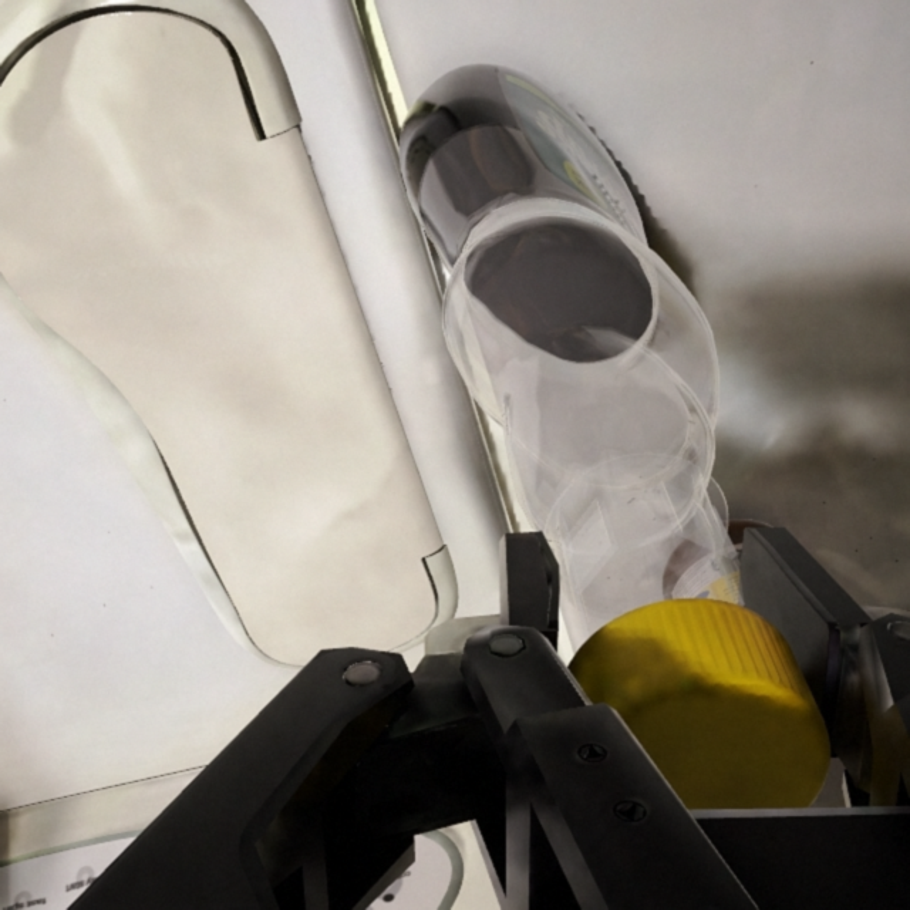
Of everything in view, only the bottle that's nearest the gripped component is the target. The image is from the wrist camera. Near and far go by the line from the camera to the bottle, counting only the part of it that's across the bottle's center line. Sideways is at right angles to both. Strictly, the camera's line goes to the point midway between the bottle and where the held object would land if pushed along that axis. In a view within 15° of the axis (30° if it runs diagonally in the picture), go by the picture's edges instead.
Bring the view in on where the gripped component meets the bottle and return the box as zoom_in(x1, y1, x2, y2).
zoom_in(490, 450, 910, 870)
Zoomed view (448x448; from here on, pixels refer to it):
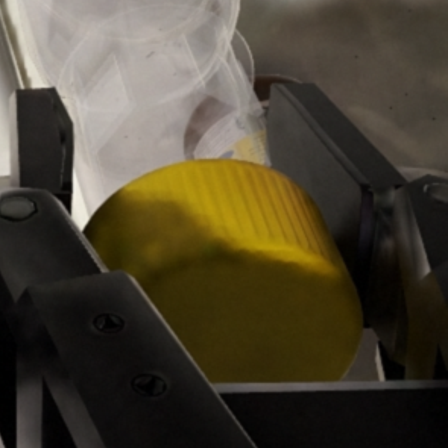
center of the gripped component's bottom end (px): (199, 256)
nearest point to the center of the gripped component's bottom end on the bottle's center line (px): (212, 253)
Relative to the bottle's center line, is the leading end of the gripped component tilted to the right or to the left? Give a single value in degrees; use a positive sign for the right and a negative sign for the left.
+0.6
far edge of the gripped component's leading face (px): (227, 339)
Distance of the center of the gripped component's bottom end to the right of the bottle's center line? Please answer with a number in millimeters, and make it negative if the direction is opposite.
-2
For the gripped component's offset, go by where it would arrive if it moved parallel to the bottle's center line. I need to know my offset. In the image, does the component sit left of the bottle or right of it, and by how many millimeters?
Left of it, 2 mm
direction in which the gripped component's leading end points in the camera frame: [-0.01, -0.48, 0.87]
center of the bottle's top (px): (180, 159)
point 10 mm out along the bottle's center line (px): (195, 205)
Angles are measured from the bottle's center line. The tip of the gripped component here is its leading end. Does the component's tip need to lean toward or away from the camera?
It needs to lean toward the camera.
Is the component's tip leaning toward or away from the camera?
It's leaning away from the camera.
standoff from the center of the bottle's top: 20 mm
